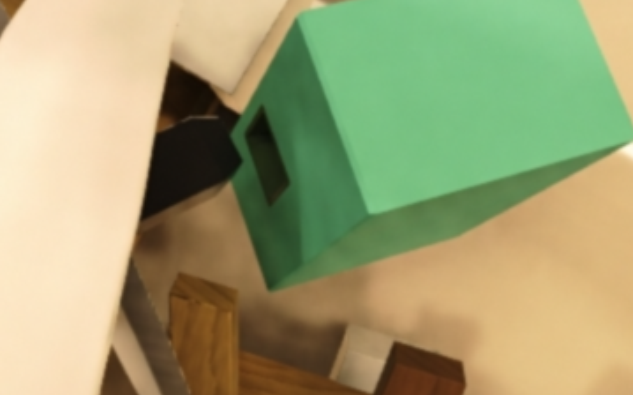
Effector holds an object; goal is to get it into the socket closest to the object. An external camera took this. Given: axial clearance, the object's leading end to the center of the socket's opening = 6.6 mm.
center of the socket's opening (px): [265, 157]
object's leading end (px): [228, 145]
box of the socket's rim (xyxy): [246, 111, 286, 200]
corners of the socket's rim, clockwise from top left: [262, 111], [286, 179], [268, 200], [246, 137]
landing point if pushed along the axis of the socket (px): [271, 134]
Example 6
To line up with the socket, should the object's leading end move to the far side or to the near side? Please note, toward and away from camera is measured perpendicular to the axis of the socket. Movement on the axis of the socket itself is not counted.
far side
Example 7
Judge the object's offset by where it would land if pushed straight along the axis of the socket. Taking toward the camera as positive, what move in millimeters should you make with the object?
-4.9 mm
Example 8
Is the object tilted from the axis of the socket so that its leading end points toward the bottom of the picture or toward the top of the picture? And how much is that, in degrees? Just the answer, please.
up, 11 deg
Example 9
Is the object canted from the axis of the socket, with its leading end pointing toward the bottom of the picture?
no
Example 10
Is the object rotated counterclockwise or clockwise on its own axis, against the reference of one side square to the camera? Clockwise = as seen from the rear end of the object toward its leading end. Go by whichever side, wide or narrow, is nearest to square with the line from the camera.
counterclockwise
